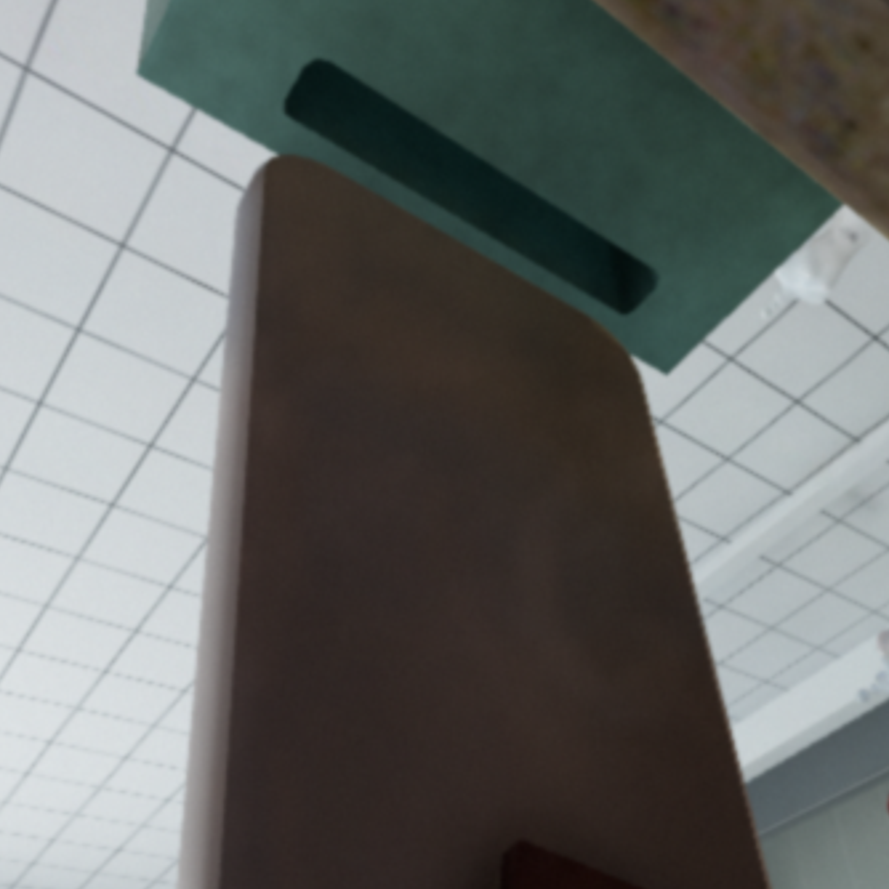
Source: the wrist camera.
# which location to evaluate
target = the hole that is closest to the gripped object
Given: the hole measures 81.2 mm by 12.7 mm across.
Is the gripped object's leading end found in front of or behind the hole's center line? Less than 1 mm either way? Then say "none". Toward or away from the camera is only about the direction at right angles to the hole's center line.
Behind
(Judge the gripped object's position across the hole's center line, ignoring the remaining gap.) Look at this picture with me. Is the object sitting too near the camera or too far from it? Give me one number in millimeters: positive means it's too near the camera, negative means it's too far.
-2 mm
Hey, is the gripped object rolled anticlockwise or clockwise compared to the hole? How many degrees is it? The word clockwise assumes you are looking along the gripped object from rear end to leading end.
Anticlockwise, 1°
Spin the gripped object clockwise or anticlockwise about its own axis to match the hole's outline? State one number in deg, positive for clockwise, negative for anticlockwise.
+1
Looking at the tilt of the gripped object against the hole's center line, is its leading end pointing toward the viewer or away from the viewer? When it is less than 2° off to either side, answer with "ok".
Away
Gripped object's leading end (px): (454, 265)
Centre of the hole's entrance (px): (491, 202)
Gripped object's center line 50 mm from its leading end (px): (475, 448)
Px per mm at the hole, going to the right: 5.2
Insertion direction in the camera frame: [-0.14, -0.85, 0.51]
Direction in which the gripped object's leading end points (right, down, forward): [-0.15, -0.81, 0.57]
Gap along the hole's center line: 14 mm
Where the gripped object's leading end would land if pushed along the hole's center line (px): (448, 217)
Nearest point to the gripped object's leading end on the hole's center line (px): (498, 249)
